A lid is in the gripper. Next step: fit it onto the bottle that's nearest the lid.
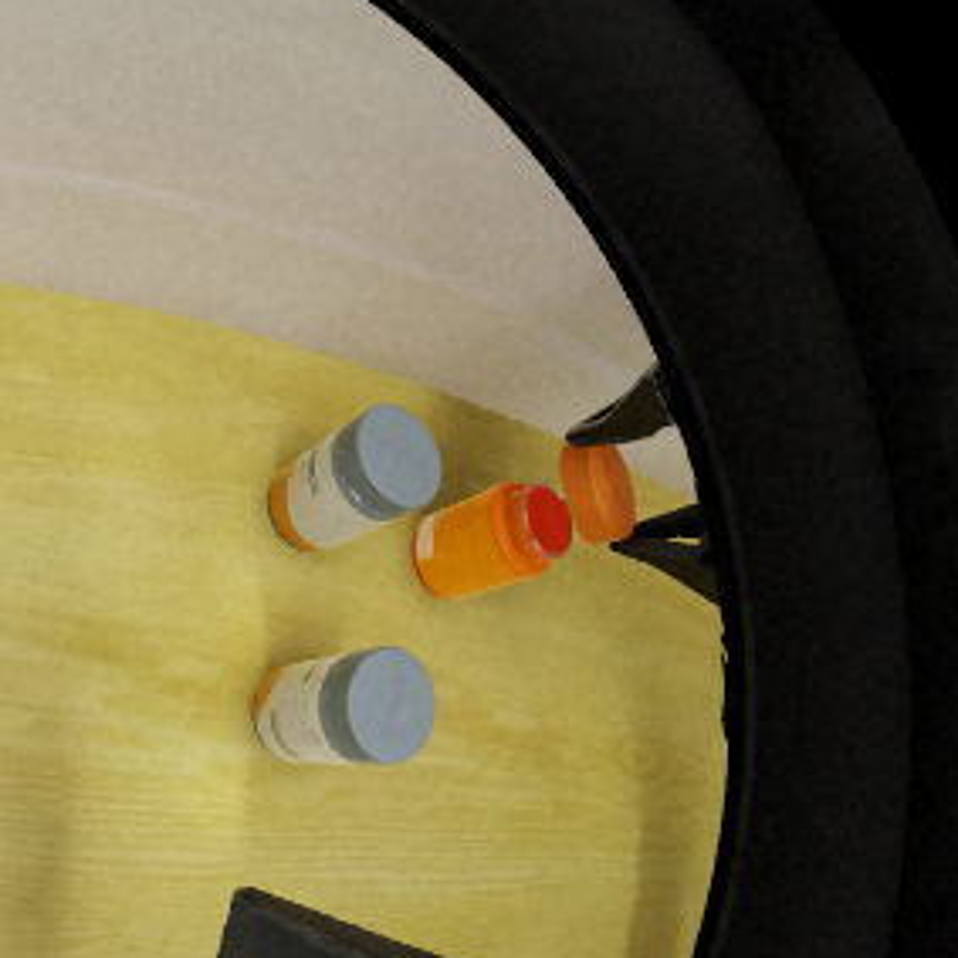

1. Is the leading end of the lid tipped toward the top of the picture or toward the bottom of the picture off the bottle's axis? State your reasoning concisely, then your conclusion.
Leading end at (584, 492)
10 mm back along its center line: (600, 488)
If it were straight, that would be at (598, 487)
The difference has a component of 1.9 px toward the bottom of the picture
At about 2.18 px/mm, that's 1.9 / 2.18 = 0.9 mm
Its back end leans asin(0.9 / 10) = 5° that way, so its leading end points toward the top of the picture
=> up
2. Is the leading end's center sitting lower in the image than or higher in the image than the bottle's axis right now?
higher
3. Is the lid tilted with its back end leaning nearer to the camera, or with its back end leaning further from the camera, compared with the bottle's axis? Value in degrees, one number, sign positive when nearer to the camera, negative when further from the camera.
-11
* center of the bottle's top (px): (549, 519)
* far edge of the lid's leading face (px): (601, 485)
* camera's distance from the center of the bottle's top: 44.9 cm
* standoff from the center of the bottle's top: 32.0 mm
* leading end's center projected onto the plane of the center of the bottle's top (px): (541, 509)
